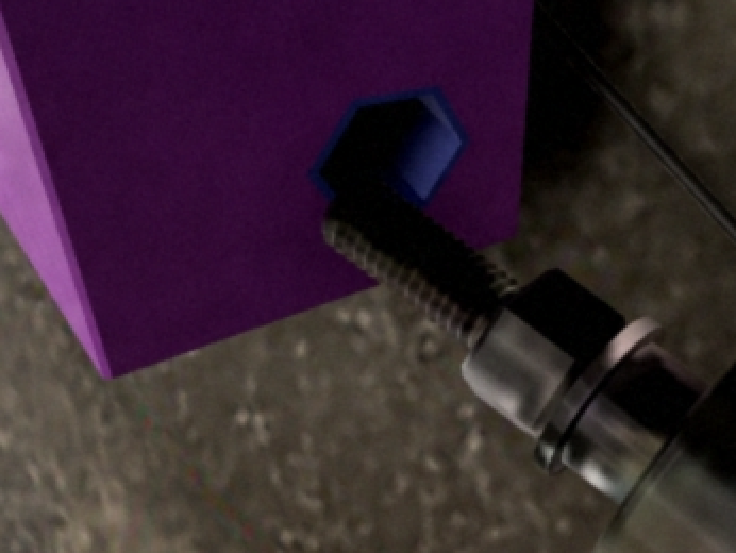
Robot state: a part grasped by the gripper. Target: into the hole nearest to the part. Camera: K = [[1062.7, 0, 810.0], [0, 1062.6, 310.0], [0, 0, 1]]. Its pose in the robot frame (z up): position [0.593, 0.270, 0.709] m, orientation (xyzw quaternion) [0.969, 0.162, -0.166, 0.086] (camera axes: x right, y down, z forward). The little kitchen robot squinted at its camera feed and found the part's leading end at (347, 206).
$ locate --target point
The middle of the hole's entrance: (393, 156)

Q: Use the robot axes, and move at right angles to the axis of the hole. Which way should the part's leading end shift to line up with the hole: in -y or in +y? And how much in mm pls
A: +y, 1.8 mm
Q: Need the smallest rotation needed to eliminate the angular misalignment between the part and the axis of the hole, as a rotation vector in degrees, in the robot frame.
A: [-6, -20, 0]
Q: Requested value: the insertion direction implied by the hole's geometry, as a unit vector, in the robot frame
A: [-0.93, 0.29, -0.22]
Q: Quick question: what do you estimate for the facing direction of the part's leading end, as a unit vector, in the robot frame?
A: [-0.95, 0.30, 0.14]
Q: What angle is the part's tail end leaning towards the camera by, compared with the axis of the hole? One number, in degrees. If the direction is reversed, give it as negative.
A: -17
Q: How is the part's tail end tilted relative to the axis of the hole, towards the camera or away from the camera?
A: Away
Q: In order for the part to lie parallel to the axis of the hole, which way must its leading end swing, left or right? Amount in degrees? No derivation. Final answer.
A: Right, 11°
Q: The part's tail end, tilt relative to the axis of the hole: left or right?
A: Right
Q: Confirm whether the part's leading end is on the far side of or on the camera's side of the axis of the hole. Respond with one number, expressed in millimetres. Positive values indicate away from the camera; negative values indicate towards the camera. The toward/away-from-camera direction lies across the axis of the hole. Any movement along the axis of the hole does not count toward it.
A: -5.1
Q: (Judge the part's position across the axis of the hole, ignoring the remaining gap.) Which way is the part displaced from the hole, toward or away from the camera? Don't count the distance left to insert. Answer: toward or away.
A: toward
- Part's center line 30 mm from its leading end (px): (606, 399)
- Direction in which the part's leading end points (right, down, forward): [-0.81, -0.58, 0.08]
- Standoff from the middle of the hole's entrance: 6.6 mm
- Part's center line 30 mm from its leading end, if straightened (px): (532, 422)
